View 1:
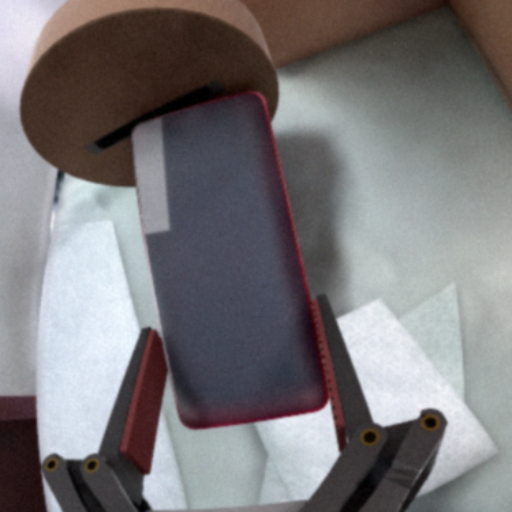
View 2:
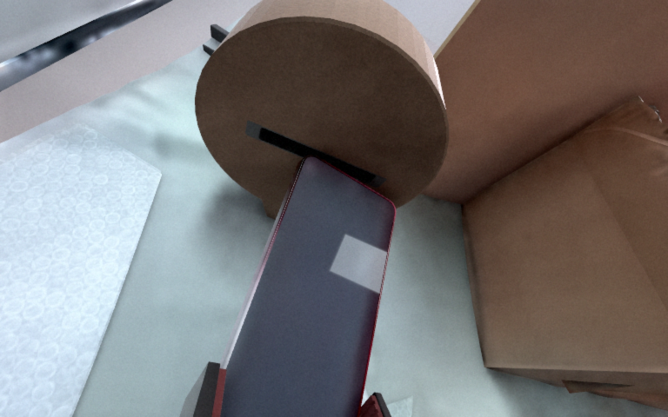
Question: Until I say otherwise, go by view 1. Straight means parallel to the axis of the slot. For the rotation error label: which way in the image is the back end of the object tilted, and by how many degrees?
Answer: Right, 2°
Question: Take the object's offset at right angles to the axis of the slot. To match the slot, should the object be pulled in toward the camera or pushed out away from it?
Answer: Pushed out
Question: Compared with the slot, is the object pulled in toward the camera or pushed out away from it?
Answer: Pulled in
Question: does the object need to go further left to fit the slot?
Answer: yes
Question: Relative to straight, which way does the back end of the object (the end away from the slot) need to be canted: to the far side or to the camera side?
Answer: Camera side
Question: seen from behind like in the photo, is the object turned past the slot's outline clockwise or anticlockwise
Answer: clockwise
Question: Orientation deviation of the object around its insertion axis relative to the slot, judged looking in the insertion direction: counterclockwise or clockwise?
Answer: clockwise
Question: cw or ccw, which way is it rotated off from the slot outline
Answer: cw
